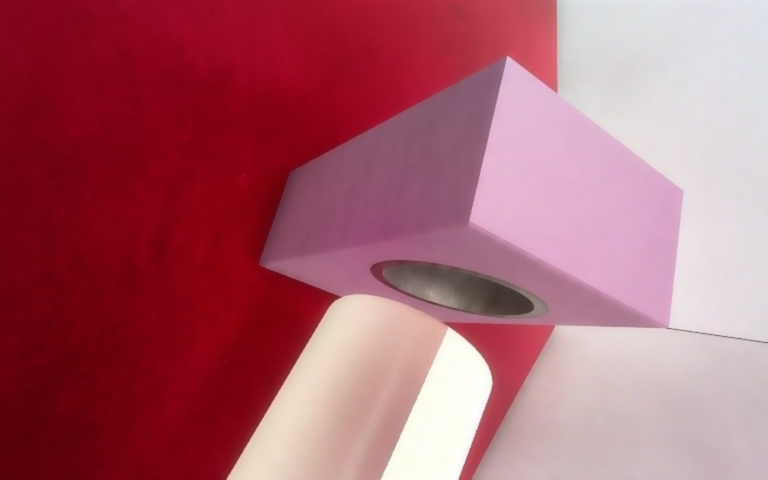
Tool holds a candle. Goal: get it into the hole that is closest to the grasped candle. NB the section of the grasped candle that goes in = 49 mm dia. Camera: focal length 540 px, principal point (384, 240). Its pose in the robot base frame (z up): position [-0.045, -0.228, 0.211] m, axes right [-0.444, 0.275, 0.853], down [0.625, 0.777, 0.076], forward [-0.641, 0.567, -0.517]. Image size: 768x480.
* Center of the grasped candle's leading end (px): (409, 346)
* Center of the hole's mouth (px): (456, 292)
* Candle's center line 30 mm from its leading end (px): (359, 450)
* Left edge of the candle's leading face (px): (330, 310)
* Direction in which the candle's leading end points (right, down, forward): [0.43, -0.74, 0.51]
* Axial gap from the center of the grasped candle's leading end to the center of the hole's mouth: 24.6 mm
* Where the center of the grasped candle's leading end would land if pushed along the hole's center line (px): (430, 262)
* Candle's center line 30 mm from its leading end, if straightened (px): (380, 460)
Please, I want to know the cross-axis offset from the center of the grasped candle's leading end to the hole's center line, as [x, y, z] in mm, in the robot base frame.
[-14.4, 26.1, -3.1]
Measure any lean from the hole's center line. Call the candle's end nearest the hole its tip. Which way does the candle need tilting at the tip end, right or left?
Left
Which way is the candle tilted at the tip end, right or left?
Right
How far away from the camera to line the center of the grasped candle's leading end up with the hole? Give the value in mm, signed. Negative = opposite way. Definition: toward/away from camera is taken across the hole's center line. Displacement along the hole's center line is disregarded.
+28.3
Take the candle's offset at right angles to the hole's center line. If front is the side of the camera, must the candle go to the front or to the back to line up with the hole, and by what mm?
To the back, 28.3 mm.
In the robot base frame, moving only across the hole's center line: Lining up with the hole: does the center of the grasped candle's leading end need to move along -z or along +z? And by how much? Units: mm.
-z, 3.1 mm
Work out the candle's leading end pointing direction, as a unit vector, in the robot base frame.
[-0.98, -0.17, 0.05]
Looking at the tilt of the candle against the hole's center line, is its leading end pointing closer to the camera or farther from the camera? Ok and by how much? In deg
Farther, 16 degrees
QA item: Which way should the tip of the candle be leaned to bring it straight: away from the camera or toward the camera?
The tip should be leaned 16° toward the camera.
